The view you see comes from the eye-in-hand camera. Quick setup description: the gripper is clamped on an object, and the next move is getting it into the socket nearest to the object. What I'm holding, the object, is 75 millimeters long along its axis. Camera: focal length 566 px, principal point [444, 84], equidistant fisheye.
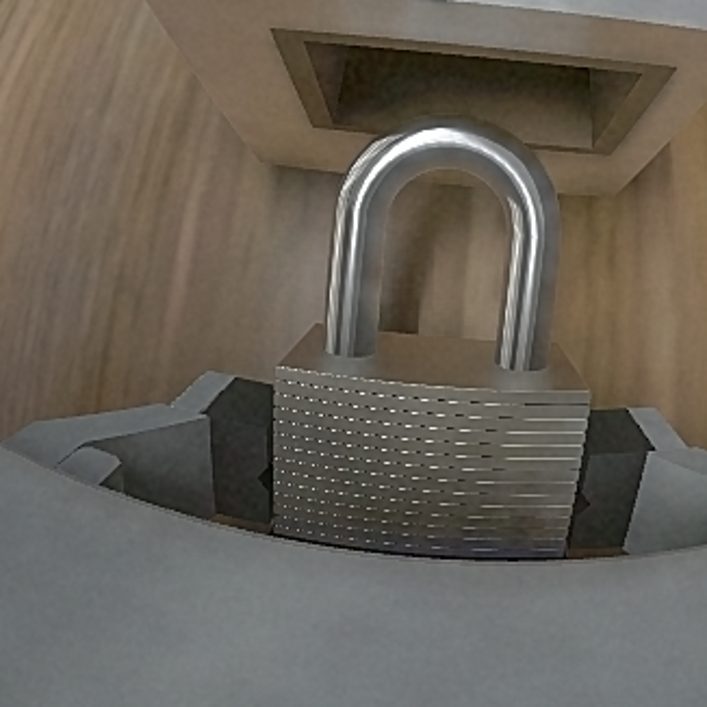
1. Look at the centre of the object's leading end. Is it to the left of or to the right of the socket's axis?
Left

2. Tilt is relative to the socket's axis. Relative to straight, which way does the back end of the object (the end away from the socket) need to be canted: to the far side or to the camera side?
Camera side

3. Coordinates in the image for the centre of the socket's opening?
[467, 102]

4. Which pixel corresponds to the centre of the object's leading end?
[455, 113]

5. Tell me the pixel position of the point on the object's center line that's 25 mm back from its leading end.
[441, 284]

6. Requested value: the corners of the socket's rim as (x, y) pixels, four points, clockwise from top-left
[303, 40], [642, 73], [591, 148], [333, 124]

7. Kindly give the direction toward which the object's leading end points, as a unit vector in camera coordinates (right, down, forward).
[0.08, -0.98, 0.16]

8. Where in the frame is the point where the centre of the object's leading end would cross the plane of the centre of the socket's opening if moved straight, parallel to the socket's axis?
[456, 102]

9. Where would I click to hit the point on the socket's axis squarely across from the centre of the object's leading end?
[467, 113]

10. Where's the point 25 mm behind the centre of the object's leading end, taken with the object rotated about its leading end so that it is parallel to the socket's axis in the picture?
[439, 286]
